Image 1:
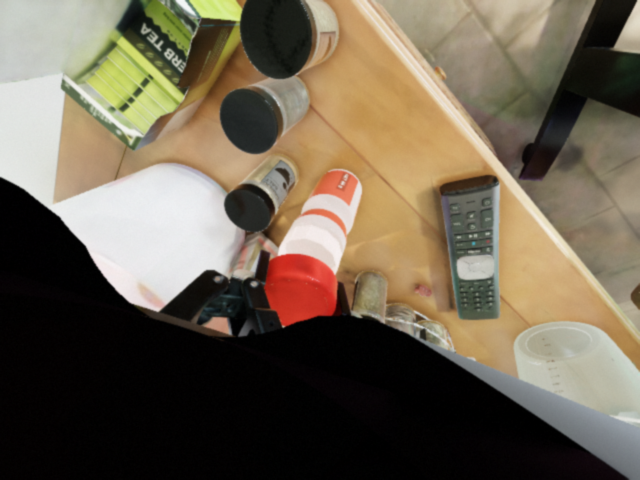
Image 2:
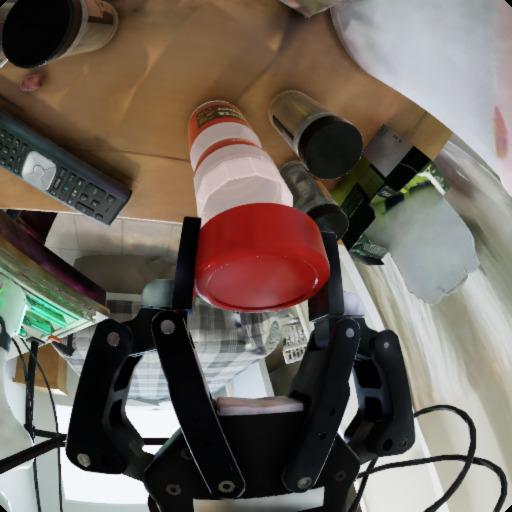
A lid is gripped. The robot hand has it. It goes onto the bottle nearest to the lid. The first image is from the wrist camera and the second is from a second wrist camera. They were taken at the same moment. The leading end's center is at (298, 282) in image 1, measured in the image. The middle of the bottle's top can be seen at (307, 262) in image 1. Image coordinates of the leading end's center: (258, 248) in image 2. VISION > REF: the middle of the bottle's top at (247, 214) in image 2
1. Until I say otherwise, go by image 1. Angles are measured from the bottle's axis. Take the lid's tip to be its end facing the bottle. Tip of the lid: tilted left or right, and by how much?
Left by 8.7°
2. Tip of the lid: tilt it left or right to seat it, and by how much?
Right by 8.7°
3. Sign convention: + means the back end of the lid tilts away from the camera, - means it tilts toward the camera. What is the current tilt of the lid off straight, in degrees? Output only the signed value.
-3.8
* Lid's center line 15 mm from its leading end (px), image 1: (295, 299)
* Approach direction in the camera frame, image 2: [-0.23, -0.76, 0.61]
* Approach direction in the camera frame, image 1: [0.24, -0.59, 0.77]
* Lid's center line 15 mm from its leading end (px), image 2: (261, 278)
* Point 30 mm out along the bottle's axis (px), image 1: (295, 291)
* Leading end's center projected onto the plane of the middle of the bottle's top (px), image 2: (247, 215)
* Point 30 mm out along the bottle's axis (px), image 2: (262, 262)
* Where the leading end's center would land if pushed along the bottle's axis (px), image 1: (307, 262)
